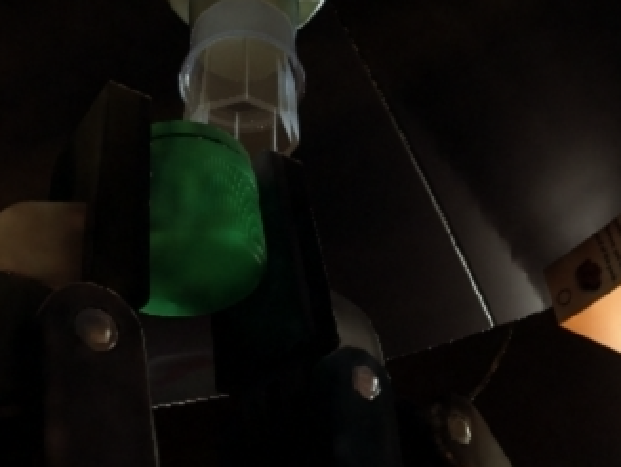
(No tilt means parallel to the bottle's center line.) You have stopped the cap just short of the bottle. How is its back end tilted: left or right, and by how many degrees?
Right, 7.5°
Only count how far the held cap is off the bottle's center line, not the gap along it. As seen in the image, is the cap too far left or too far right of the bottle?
Too far left
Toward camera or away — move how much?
2.3 mm toward the camera.
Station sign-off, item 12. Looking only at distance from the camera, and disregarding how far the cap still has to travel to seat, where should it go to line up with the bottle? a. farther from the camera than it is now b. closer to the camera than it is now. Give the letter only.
b
